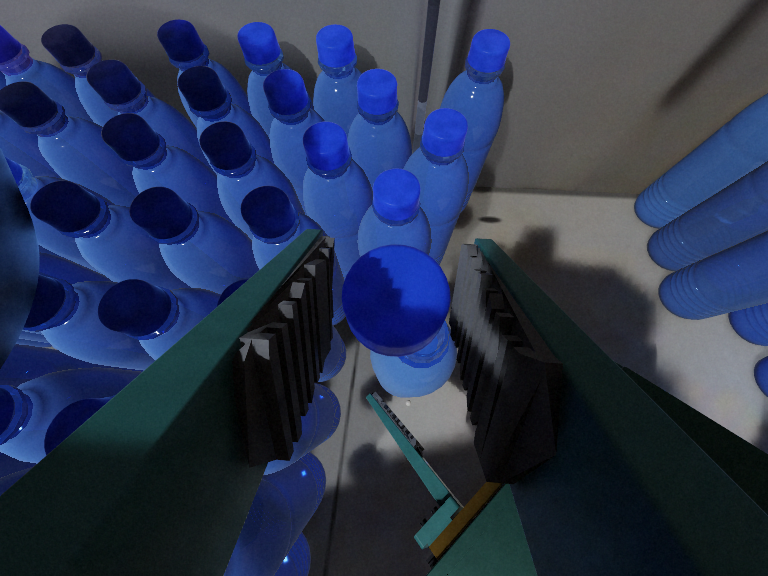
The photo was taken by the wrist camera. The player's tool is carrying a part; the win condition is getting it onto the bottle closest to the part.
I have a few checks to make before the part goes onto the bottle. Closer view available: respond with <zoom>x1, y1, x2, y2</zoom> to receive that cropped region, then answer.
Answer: <zoom>310, 220, 510, 420</zoom>
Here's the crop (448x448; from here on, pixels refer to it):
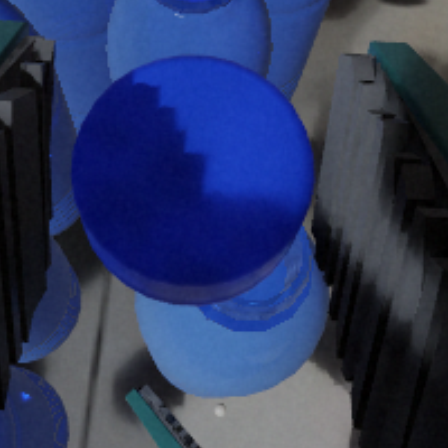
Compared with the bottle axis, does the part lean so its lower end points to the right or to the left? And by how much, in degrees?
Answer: 0°
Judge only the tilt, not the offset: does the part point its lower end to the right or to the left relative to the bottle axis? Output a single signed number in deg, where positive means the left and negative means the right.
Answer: 0
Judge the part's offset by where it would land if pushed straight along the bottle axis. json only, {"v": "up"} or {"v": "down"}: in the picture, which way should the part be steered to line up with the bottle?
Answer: {"v": "up"}
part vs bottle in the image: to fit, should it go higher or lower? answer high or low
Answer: high
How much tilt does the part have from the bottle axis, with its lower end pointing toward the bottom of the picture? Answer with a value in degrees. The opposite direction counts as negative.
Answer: 1
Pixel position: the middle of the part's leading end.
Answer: (190, 194)
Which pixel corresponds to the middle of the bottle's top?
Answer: (254, 250)
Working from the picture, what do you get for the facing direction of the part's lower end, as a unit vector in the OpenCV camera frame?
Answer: [0.01, 0.35, 0.94]
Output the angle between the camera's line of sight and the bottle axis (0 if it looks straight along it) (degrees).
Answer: 14
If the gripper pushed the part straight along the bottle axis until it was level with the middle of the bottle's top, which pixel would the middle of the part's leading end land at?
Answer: (183, 273)
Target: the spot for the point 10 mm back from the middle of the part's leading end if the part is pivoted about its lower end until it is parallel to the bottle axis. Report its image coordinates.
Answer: (192, 170)
